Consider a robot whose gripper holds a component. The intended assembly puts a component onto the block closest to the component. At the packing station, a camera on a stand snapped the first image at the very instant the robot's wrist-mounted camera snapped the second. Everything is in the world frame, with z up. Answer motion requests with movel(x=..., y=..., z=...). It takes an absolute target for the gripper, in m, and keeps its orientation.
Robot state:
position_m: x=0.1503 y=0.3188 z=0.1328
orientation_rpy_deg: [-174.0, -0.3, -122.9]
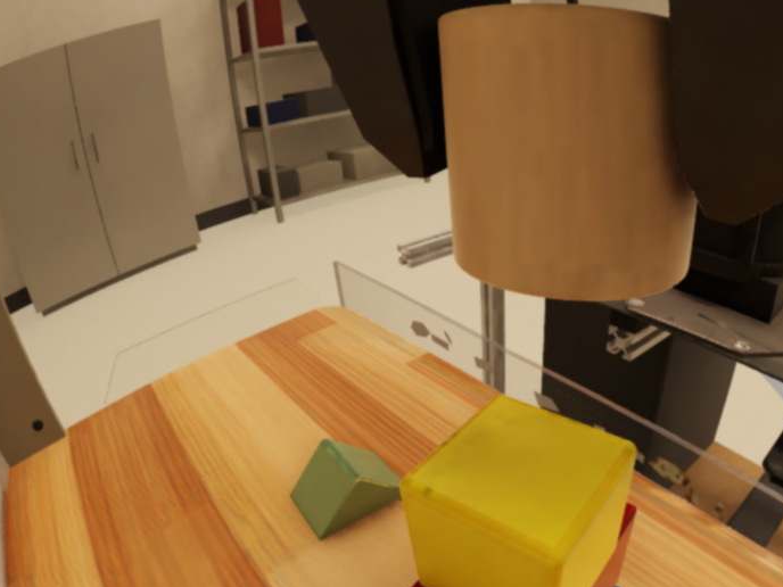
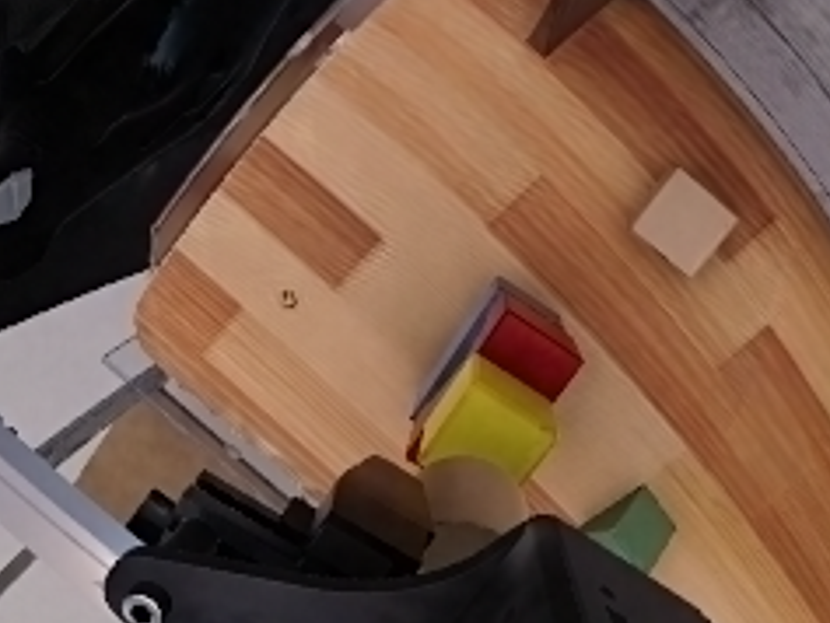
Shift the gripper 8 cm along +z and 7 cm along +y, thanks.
movel(x=0.1503, y=0.3888, z=0.2128)
